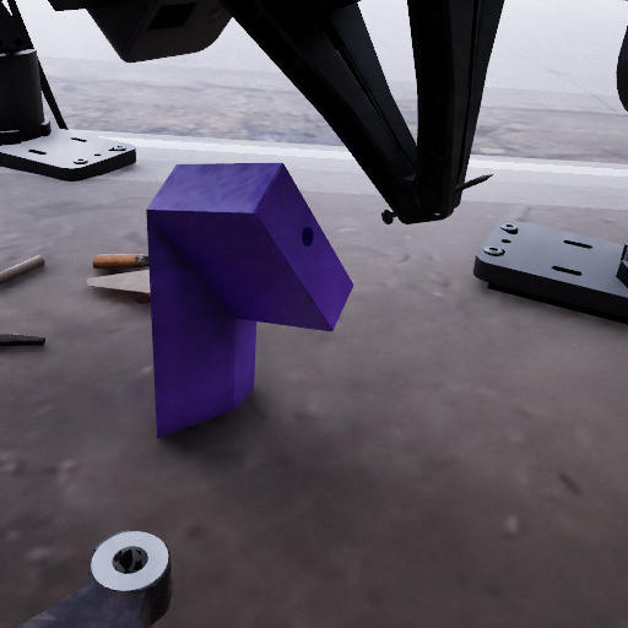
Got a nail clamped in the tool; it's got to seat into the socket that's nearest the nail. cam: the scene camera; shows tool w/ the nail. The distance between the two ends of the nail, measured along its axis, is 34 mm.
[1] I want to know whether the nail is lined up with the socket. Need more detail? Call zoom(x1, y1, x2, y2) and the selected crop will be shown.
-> zoom(280, 100, 520, 340)
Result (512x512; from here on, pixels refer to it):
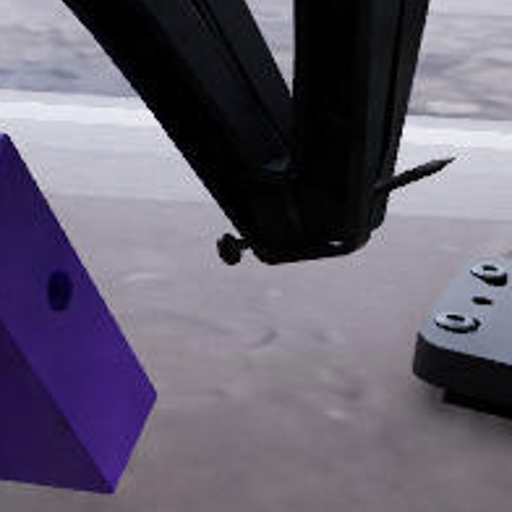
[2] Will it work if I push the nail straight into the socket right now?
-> No. Swing the nail's rear end 19° down in the image and 11° away from the camera, pivoting on its leading end. Shift the nail 0.6 cm down in the image and 0.5 cm toward the camera. Then guide it straight in.
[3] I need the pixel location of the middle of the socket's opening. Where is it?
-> (60, 290)
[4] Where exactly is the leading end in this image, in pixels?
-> (227, 250)
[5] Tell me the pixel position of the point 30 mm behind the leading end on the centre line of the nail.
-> (427, 169)
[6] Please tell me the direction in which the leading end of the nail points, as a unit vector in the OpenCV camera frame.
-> [-0.69, 0.21, 0.70]
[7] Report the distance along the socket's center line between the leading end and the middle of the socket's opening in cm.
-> 2.2 cm
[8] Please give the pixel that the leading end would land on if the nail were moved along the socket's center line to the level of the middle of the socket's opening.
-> (82, 245)
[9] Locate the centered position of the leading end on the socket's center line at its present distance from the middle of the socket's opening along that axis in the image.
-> (206, 297)
